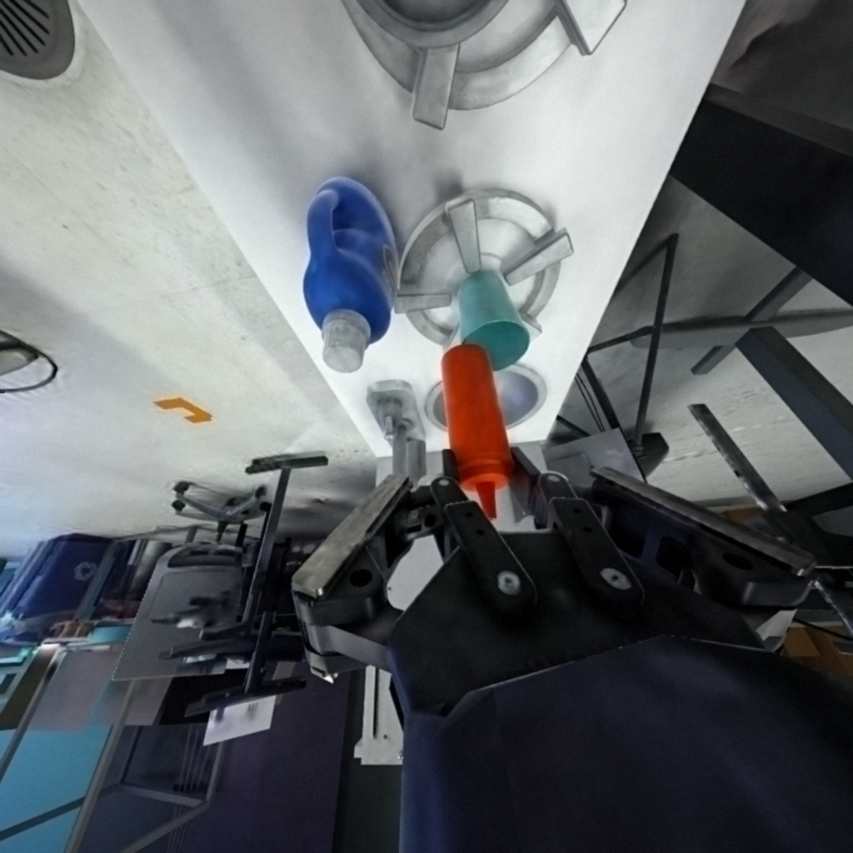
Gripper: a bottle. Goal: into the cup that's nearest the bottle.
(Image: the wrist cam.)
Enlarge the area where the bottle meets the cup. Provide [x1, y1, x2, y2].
[320, 290, 600, 570]
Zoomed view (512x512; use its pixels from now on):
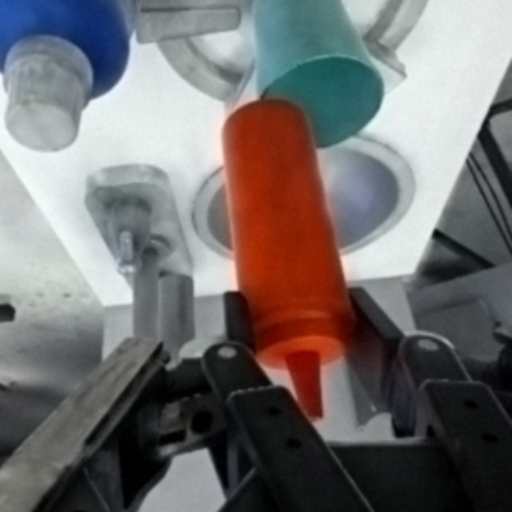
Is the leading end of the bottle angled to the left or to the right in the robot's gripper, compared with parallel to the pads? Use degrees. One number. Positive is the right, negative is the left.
-1
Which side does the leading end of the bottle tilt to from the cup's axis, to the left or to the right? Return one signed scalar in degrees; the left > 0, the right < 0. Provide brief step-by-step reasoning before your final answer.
Leading end at (264, 131)
50 mm back along its center line: (282, 236)
If it were straight, that would be at (281, 238)
The difference has a component of 0.8 px to the right
At about 2.96 px/mm, that's 0.8 / 2.96 = 0.3 mm
Its rear end leans asin(0.3 / 50) = 0° that way
Answer: 0
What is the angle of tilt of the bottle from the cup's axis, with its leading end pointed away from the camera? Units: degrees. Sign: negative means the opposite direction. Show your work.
Leading end at (264, 131)
50 mm back along its center line: (282, 236)
If it were straight, that would be at (281, 238)
The difference has a component of 1.3 px nearer to the camera
At about 1.57 px/mm, that's 1.3 / 1.57 = 0.8 mm
Its rear end leans asin(0.8 / 50) = 1° that way, so its leading end points further from the camera
Answer: 1
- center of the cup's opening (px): (319, 107)
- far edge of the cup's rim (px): (324, 146)
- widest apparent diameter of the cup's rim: 125 px
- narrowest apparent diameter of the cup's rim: 85 px
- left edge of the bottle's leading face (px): (221, 142)
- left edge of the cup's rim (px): (260, 122)
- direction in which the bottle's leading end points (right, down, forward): [-0.05, -0.84, 0.54]
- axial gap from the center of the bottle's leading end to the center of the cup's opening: 4.7 mm
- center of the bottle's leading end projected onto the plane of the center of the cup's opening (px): (263, 122)
